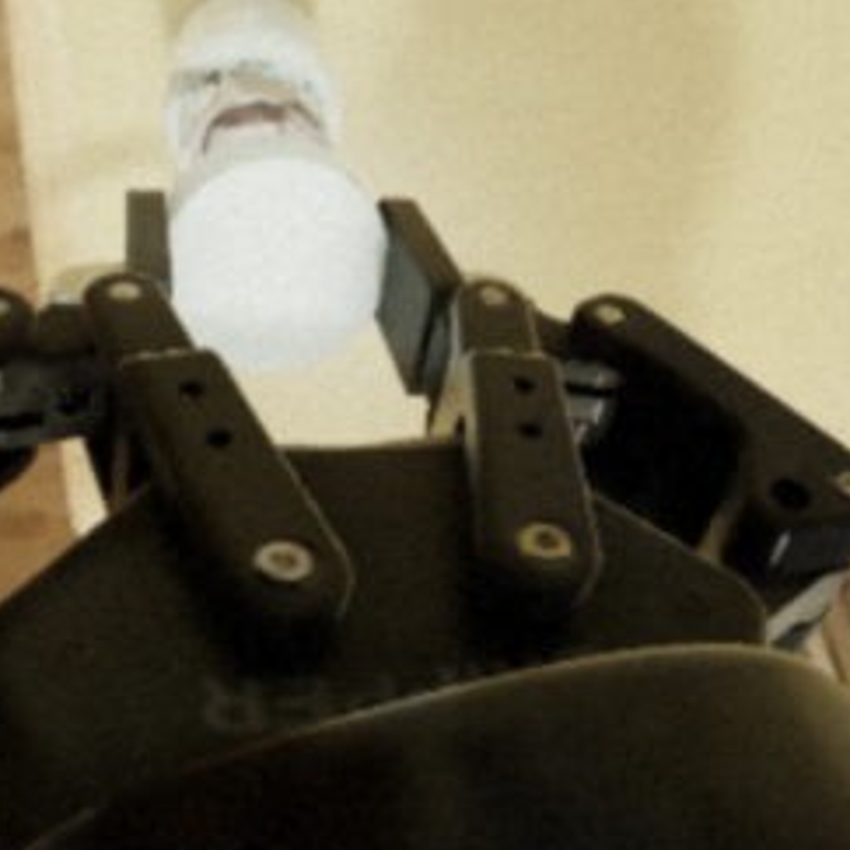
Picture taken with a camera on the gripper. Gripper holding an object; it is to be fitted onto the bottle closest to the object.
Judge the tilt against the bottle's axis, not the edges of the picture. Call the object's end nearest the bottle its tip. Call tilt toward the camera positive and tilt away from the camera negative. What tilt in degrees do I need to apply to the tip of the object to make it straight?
+5°
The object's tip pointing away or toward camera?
away
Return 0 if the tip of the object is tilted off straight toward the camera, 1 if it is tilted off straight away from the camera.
1
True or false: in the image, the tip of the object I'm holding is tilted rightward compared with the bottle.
False
